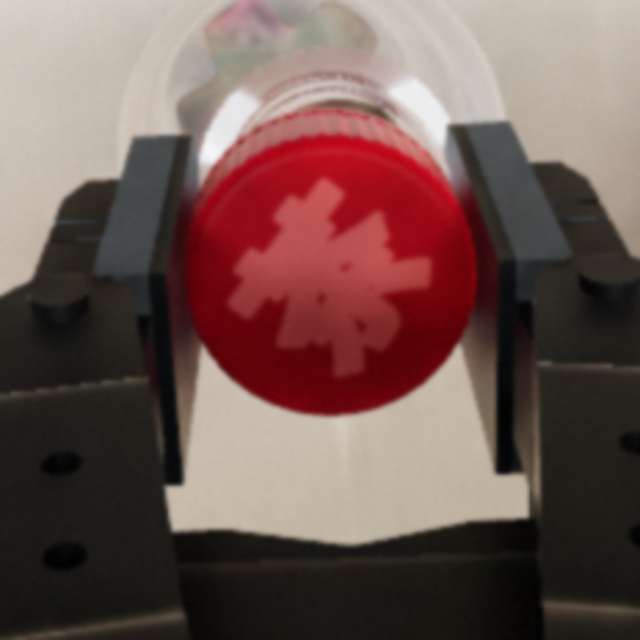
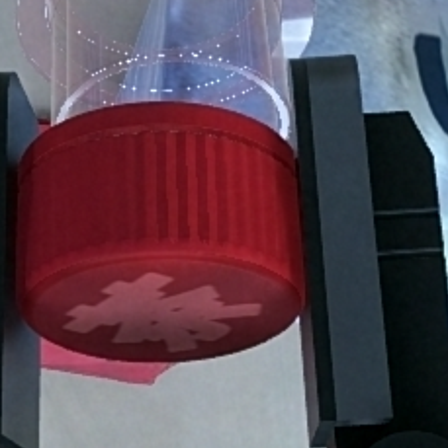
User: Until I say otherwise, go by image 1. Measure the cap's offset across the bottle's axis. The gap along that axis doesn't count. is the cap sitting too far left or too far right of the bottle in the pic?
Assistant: too far left
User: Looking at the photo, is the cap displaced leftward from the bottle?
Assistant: Yes
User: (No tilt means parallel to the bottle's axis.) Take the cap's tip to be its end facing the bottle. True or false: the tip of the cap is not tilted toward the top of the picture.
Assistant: False
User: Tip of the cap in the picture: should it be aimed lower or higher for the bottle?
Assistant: lower
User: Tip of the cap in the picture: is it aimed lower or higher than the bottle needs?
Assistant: higher
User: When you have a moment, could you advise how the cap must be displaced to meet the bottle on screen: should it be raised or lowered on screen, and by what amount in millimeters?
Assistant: Raised, 4.3 mm
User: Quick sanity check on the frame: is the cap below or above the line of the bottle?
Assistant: Below
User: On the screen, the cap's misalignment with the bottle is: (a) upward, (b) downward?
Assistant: (b) downward
